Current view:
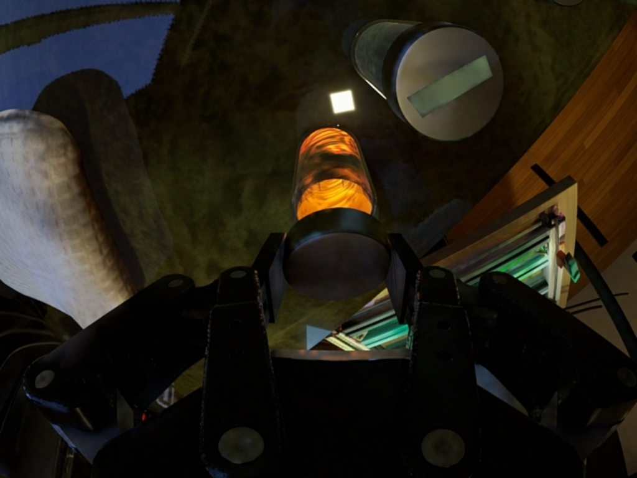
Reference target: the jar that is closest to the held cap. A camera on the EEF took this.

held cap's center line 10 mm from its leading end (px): (338, 266)
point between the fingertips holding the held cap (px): (337, 252)

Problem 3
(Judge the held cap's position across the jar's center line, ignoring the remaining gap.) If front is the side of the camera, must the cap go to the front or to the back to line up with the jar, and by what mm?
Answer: To the front, 4.6 mm.

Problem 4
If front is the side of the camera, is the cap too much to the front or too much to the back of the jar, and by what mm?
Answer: Too much to the back, 4.6 mm.

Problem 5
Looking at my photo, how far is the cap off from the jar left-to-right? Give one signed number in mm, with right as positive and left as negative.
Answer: -1.2 mm
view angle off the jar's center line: 41°
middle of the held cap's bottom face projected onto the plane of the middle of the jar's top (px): (334, 231)

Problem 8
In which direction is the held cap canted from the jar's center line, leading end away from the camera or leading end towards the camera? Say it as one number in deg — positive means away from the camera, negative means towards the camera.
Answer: -2
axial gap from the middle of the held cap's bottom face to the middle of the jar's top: 11.0 mm
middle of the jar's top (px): (335, 223)

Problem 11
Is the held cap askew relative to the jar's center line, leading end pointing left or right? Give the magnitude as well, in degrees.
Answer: right, 1°
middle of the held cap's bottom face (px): (336, 248)
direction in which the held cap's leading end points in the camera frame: [-0.04, -0.72, 0.70]
